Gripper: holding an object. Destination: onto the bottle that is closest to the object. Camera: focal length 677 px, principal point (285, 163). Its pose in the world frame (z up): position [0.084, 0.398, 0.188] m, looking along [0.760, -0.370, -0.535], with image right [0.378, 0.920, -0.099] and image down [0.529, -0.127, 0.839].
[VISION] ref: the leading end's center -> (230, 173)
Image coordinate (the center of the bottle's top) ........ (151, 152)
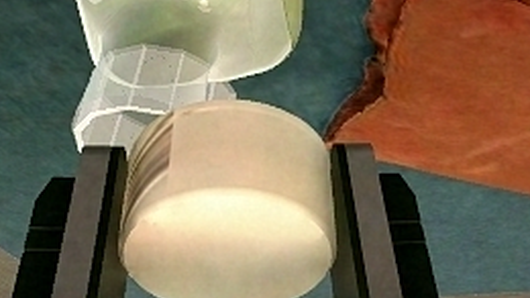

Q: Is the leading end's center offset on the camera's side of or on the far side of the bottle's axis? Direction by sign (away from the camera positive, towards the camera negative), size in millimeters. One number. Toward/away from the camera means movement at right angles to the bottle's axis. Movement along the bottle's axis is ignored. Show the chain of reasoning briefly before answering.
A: Leading end at (230, 173), bottle at (151, 152)
Gap along the axis ≈ 10.1 mm
Pushed straight on, it lands at (237, 130)
Its miss has a component of 39.7 px towards the camera
Scale that way ≈ 2.61 px/mm
Offset = 39.7 / 2.61 = 15.2 mm
So: -15.2
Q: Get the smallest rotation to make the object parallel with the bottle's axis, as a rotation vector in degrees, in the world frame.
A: [11, 6, 0]
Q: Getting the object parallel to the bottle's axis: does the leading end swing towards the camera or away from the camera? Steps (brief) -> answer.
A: If it were straight, the object would be seen about 59° from end-on
It's seen about 49° from end-on
Its back end leans 59 - 49 = 10° towards the camera, so its leading end points away from the camera
So: towards
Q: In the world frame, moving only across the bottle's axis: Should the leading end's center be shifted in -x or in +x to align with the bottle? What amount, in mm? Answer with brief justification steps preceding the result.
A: Move right ≈ -16.5 mm, along [0.58, 0.81, 0.00]
Move away from the camera ≈ 15.2 mm, along [0.81, -0.58, 0.00]
x: -16.5 × 0.58 + 15.2 × 0.81 = 2.7 mm
So: 2.7 mm +x
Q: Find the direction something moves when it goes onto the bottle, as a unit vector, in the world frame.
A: [0.00, 0.00, -1.00]
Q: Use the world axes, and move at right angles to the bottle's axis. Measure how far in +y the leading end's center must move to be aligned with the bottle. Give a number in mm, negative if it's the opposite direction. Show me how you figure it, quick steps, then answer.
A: Move right ≈ -16.5 mm, along [0.58, 0.81, 0.00]
Move away from the camera ≈ 15.2 mm, along [0.81, -0.58, 0.00]
y: -16.5 × 0.81 + 15.2 × -0.58 = -22.2 mm
So: -22.2
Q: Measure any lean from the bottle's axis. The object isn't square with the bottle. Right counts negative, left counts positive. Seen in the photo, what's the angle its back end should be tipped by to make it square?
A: 5°
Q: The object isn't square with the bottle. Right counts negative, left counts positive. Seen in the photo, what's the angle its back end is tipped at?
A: -5°
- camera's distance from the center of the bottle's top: 14.9 cm
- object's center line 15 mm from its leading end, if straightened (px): (218, 243)
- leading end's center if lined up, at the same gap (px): (141, 193)
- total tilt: 12 deg
